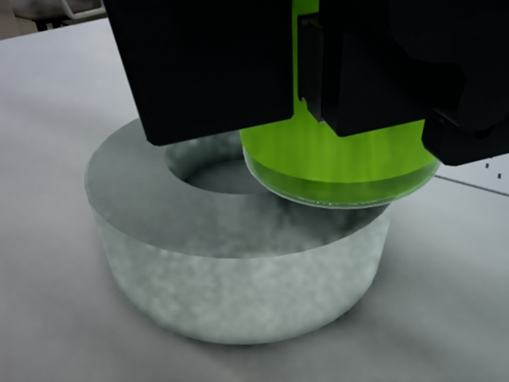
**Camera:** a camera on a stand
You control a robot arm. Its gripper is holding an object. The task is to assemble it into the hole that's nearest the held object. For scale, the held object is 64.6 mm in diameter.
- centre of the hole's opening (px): [243, 149]
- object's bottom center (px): [337, 158]
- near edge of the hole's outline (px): [232, 194]
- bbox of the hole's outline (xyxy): [165, 116, 321, 194]
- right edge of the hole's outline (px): [321, 152]
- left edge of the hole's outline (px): [167, 146]
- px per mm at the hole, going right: 2.4
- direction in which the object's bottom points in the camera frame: [0.09, 0.81, 0.58]
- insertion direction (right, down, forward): [0.01, 0.82, 0.58]
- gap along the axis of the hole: 0.0113 m
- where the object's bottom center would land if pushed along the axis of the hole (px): [333, 185]
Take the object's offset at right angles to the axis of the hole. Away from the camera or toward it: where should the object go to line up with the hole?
Away from it
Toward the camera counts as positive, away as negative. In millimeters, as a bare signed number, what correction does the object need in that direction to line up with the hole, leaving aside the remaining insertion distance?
-24.2
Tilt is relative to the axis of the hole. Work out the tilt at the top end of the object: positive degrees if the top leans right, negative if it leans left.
-5°
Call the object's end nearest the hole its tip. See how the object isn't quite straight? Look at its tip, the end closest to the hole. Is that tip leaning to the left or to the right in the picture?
Right
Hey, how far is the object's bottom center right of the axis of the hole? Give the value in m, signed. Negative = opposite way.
0.0358
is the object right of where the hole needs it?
yes
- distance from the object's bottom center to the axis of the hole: 0.0432 m
